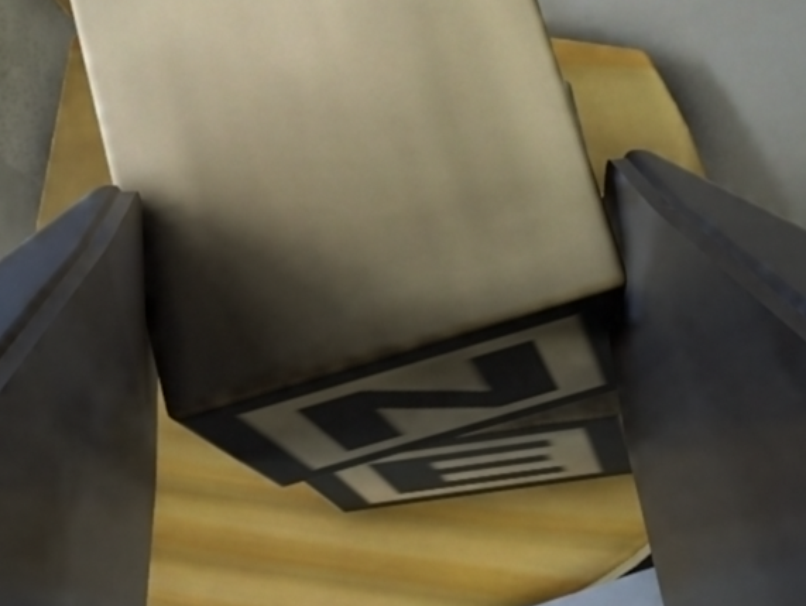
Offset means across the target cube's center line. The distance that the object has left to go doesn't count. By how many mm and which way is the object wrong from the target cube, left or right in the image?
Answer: 1.6 mm right
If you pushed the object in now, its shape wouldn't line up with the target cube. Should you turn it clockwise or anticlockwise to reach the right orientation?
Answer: Turn it clockwise.
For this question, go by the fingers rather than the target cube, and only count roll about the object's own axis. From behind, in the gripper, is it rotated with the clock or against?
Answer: against
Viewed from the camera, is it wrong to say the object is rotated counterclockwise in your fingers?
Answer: No
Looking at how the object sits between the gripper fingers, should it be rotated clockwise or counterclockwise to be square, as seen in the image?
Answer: Clockwise
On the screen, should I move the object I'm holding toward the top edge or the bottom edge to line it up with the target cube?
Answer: top
